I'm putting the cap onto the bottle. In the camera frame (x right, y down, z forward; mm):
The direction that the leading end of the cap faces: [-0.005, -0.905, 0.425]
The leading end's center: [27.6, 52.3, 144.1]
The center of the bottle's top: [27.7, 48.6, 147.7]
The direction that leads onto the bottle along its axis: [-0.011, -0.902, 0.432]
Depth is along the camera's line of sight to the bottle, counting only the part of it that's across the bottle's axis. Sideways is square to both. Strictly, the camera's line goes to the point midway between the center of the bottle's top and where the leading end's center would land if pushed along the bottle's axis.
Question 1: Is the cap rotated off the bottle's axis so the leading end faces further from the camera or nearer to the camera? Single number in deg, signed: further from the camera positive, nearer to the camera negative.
0

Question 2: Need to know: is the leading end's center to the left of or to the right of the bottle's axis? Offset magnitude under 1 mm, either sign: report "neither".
neither

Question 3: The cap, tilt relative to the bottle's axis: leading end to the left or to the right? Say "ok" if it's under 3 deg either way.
ok

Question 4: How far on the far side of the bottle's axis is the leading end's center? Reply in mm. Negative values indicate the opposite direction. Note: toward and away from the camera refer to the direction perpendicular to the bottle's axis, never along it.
-2
